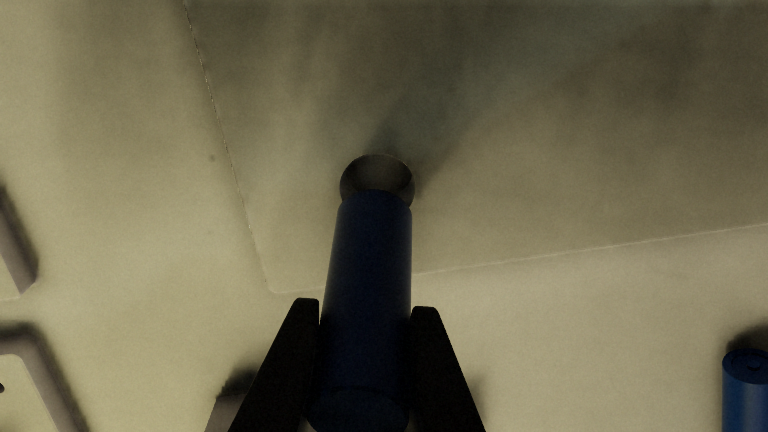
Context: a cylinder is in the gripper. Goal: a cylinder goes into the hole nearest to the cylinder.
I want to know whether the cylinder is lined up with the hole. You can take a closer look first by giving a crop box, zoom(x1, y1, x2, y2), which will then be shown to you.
zoom(200, 82, 550, 432)
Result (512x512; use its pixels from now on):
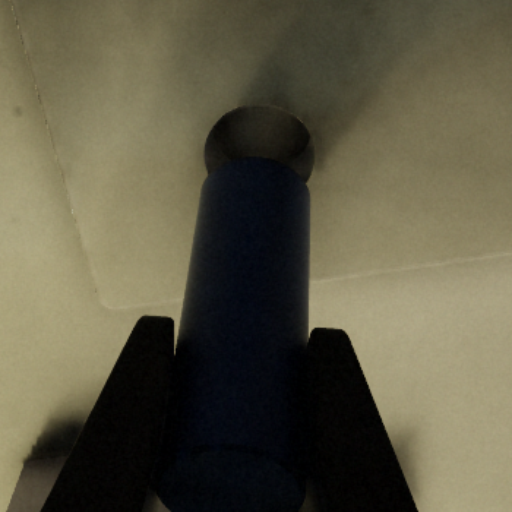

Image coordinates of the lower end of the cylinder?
(255, 198)

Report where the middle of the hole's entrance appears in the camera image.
(259, 156)

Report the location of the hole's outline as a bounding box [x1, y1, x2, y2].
[204, 104, 314, 205]

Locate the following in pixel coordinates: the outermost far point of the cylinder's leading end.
(252, 239)

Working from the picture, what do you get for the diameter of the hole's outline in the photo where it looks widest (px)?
110 px

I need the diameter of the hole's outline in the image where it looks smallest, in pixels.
101 px

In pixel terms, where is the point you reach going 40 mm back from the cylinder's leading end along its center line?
(236, 422)

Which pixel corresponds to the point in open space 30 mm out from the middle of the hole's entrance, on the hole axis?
(252, 249)

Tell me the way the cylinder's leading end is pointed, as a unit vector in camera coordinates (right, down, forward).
[0.04, -0.63, 0.77]

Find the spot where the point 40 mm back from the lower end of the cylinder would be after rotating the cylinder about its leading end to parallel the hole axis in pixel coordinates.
(243, 357)

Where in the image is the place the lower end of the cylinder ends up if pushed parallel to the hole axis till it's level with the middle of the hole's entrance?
(257, 173)

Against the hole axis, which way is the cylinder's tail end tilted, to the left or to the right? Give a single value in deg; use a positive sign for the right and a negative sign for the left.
0

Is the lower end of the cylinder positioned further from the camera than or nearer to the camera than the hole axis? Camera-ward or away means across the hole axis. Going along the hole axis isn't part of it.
further

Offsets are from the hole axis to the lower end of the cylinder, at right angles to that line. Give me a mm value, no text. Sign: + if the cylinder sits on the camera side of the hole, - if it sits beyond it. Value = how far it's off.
-3.0

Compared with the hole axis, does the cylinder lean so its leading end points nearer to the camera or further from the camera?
nearer

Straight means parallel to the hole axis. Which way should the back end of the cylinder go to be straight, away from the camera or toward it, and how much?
Toward the camera, 14 degrees.
